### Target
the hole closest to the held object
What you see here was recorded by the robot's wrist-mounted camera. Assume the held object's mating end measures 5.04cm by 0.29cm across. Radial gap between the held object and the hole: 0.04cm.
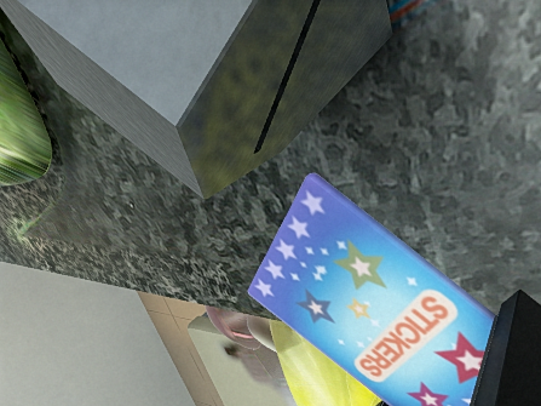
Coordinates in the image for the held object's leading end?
[273, 238]
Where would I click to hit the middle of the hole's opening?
[284, 81]
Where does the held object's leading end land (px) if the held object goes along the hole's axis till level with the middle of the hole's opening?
[202, 181]
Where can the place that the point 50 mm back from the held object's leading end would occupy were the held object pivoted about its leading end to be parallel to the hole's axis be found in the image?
[418, 352]
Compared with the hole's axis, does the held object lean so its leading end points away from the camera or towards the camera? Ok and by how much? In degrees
0°
